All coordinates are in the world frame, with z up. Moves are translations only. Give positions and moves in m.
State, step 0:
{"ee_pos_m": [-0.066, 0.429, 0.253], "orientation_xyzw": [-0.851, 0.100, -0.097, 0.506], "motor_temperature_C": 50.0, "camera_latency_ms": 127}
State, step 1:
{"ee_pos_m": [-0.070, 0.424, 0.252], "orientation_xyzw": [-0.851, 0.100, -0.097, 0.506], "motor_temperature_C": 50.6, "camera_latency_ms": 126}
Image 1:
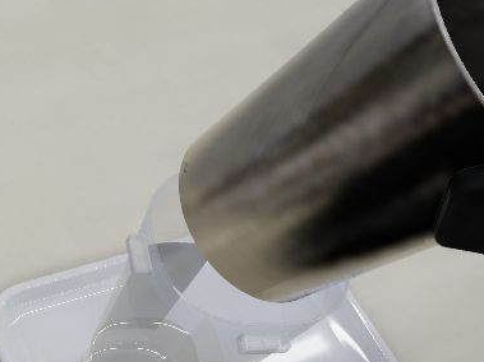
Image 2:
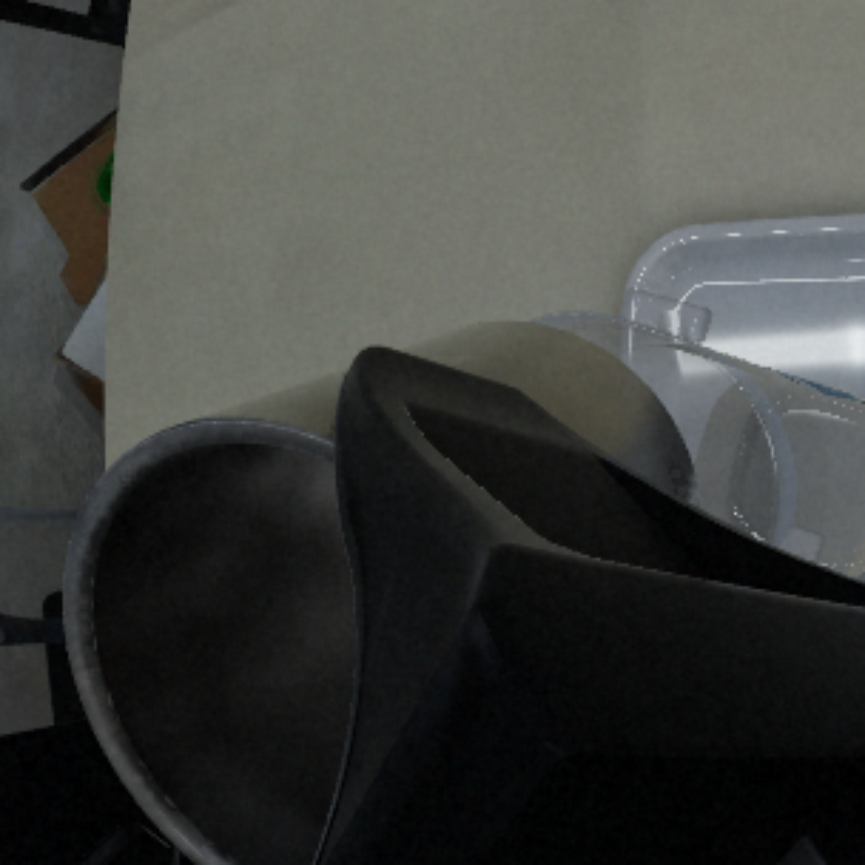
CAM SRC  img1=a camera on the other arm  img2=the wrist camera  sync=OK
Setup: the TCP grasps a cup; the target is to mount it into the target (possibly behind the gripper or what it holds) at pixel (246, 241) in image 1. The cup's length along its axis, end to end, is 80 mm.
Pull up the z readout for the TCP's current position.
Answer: 0.252
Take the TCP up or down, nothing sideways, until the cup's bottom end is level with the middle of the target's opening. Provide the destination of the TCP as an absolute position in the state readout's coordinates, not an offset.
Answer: [-0.070, 0.424, 0.233]
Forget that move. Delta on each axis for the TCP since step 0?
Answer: [-0.004, -0.005, -0.001]
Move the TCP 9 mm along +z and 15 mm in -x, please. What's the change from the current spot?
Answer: [-0.015, 0.000, 0.009]
